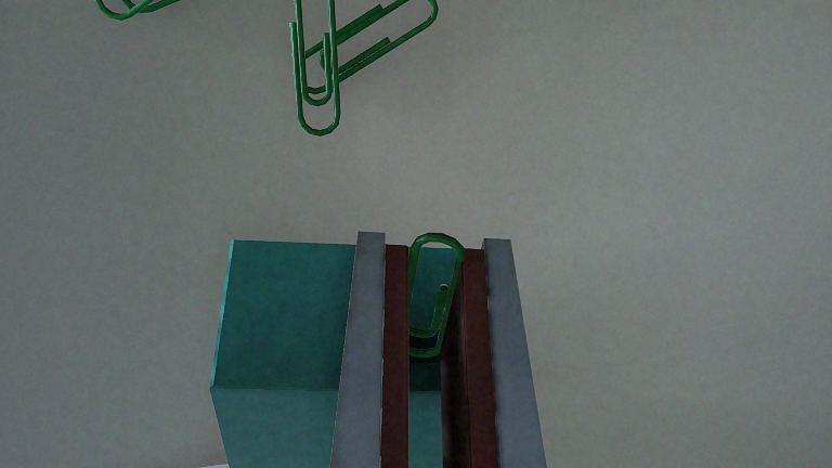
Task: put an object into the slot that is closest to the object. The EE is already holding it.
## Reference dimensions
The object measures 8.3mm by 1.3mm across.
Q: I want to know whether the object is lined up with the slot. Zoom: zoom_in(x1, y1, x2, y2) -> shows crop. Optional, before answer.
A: zoom_in(310, 220, 520, 430)
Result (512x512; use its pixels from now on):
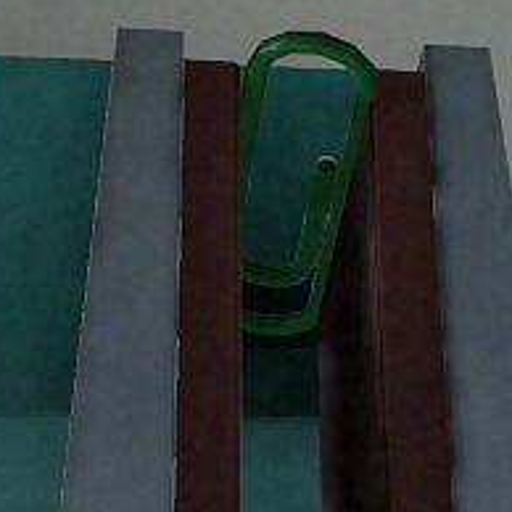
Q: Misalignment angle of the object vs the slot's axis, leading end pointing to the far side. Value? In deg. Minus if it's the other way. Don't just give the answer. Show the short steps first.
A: Leading end at (254, 328)
30 mm back along its center line: (310, 34)
If it were straight, that would be at (303, 44)
The difference has a component of 11.4 px to the far side
At about 15.83 px/mm, that's 11.4 / 15.83 = 0.7 mm
Its rear end leans asin(0.7 / 30) = 1° that way, so its leading end points to the near side
Answer: -1
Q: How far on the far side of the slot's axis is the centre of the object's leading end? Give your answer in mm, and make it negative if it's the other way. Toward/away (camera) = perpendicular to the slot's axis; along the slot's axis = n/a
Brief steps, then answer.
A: Leading end at (254, 328), slot at (251, 312)
Gap along the axis ≈ 1.1 mm
Pushed straight in, it lands at (253, 337)
Its miss has a component of 24.4 px to the near side
Scale that way ≈ 14.08 px/mm
Offset = 24.4 / 14.08 = 1.7 mm
Answer: -1.7
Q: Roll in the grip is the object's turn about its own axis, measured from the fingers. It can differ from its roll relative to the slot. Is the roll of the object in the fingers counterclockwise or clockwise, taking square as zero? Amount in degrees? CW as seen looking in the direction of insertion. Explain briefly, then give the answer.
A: Across its leading end, its midline runs from (207, 318) to (302, 338)
Square in the fingers, that would run from (206, 326) to (302, 330)
So it's rolled about 11° clockwise
Answer: 11° clockwise
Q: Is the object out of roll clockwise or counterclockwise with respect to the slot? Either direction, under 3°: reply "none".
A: clockwise
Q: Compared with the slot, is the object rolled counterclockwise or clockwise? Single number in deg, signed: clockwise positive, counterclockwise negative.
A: 12
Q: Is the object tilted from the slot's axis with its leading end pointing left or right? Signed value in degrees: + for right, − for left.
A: 0
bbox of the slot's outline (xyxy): [156, 274, 347, 350]
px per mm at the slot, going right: 15.8
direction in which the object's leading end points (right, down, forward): [-0.10, 0.61, 0.79]
